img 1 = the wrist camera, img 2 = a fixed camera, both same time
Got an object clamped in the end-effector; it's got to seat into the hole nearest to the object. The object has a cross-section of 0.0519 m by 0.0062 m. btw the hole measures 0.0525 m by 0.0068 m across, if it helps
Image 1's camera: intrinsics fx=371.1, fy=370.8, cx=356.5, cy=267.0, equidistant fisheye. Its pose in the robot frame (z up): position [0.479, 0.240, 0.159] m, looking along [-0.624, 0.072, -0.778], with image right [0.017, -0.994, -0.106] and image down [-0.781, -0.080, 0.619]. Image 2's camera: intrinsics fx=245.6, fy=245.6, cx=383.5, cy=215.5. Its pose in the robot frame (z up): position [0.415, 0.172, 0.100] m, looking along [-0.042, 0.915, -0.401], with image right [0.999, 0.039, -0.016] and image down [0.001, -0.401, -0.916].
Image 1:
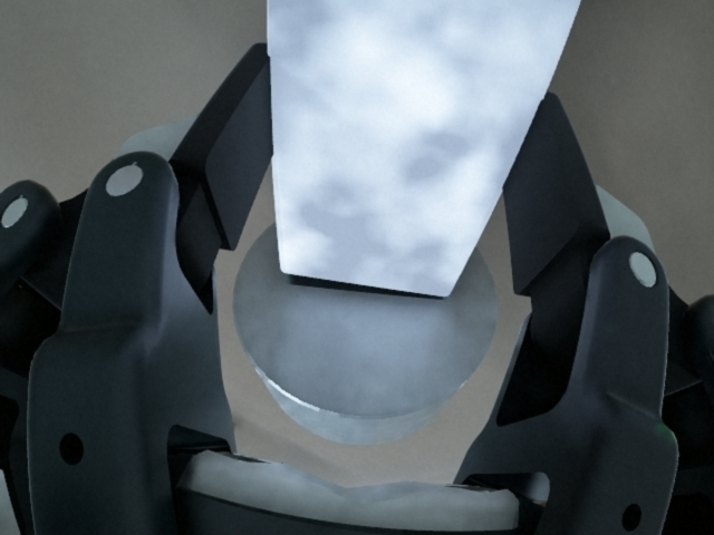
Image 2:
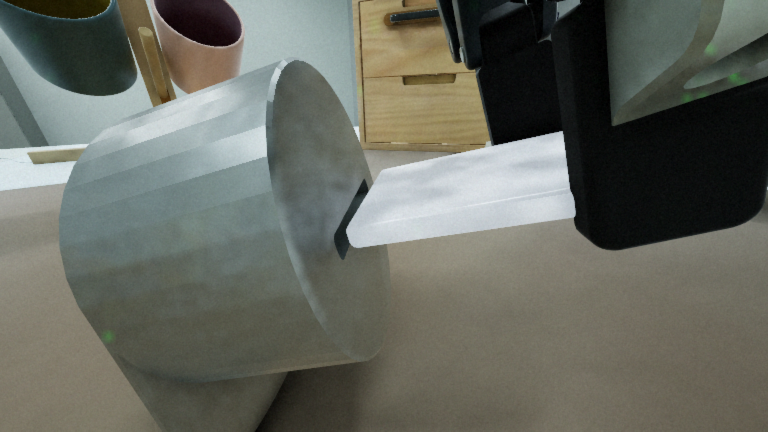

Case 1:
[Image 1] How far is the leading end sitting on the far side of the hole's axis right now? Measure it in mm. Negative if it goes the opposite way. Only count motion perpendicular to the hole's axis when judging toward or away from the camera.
-1.9

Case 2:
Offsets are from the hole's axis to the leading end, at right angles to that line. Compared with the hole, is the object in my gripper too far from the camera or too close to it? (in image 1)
It's too close to the camera.

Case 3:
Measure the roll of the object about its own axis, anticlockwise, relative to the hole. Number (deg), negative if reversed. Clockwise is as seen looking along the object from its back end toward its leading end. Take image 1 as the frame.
0

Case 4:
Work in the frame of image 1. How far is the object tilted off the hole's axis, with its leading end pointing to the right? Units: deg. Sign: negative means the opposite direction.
-5

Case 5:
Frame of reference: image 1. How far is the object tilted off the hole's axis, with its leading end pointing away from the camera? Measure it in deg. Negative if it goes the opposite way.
-1

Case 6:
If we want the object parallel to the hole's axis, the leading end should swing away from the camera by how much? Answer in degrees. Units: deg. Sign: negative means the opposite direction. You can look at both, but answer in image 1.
1
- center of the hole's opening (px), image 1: [366, 283]
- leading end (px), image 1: [365, 279]
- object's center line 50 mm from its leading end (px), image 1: [395, 137]
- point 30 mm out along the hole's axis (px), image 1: [370, 216]
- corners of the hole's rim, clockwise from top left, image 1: [287, 266], [448, 282], [448, 300], [282, 283]
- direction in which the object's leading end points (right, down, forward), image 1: [-0.10, 0.61, 0.79]
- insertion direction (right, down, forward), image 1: [-0.01, 0.60, 0.80]
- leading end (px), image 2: [369, 199]
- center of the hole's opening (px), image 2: [356, 208]
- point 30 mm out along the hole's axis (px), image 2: [450, 185]
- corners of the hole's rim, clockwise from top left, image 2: [364, 177], [369, 192], [342, 263], [332, 238]
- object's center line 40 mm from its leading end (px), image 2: [504, 173]
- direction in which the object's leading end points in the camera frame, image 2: [-0.96, 0.16, 0.23]
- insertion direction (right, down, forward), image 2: [-0.96, 0.22, 0.17]
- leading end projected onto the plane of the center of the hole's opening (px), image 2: [354, 202]
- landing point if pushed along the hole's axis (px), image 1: [365, 288]
